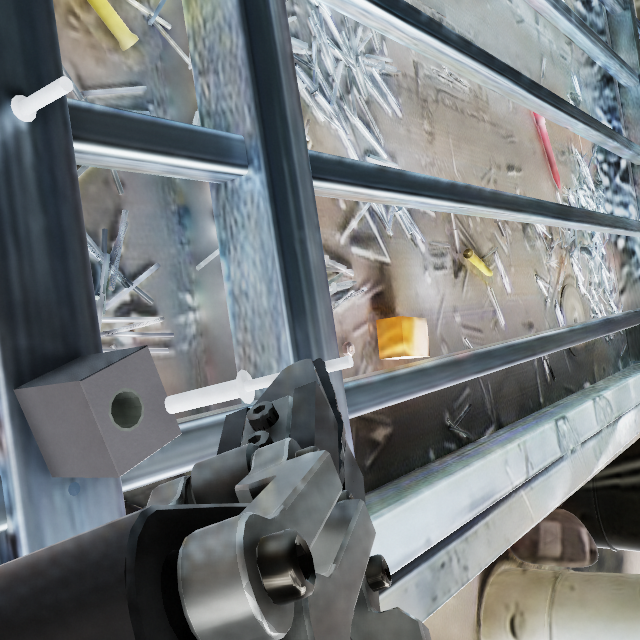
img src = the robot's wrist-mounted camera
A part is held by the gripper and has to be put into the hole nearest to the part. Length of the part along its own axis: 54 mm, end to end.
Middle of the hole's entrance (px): x=126, y=409
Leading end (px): x=170, y=405
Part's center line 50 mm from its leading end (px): x=335, y=364
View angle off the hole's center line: 38 degrees
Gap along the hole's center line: 2.4 cm
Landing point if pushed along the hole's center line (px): x=114, y=409
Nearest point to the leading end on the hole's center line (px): x=182, y=404
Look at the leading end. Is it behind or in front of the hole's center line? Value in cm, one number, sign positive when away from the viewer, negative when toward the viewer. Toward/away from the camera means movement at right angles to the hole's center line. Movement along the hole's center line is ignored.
-0.4
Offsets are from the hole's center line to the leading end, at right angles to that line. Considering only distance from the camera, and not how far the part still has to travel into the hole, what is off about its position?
It is too close to the camera
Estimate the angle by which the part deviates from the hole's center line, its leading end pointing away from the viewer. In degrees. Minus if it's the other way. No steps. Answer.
-12
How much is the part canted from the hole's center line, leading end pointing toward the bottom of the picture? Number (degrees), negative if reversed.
7
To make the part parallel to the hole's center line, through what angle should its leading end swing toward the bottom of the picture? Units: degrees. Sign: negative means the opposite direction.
-7
